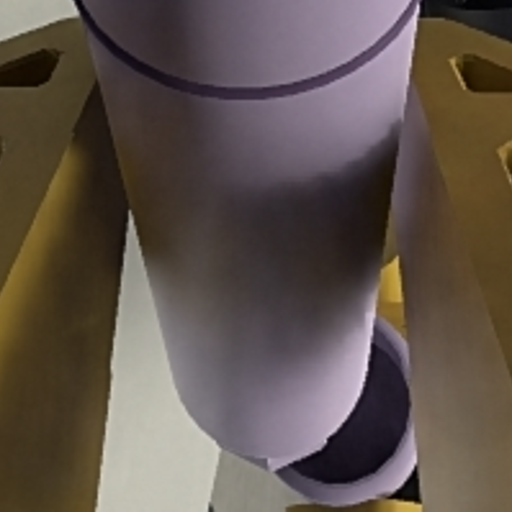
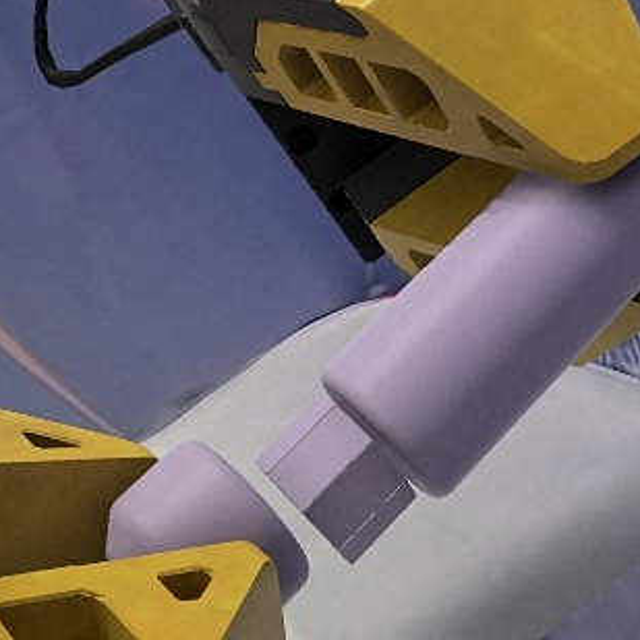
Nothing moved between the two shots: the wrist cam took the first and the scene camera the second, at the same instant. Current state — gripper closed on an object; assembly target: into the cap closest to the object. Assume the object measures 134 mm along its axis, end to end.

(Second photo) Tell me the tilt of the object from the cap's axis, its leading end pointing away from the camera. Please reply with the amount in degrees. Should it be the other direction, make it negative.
+9
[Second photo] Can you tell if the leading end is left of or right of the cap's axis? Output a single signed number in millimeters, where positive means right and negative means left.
+5
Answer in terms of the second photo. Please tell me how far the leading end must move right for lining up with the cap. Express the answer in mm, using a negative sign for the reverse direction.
-5
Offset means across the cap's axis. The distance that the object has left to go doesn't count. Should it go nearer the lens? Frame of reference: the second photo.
Yes
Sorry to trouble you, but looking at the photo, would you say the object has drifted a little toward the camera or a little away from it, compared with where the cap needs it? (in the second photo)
away
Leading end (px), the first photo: (270, 389)
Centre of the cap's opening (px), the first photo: (333, 394)
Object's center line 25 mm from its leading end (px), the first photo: (266, 313)
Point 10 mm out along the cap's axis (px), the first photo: (325, 378)
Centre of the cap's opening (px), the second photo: (250, 503)
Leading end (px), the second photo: (302, 513)
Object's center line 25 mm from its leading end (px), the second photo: (445, 365)
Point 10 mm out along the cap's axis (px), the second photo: (312, 442)
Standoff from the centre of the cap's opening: 4 mm
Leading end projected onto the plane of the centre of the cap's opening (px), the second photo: (276, 539)
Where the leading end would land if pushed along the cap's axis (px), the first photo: (275, 396)
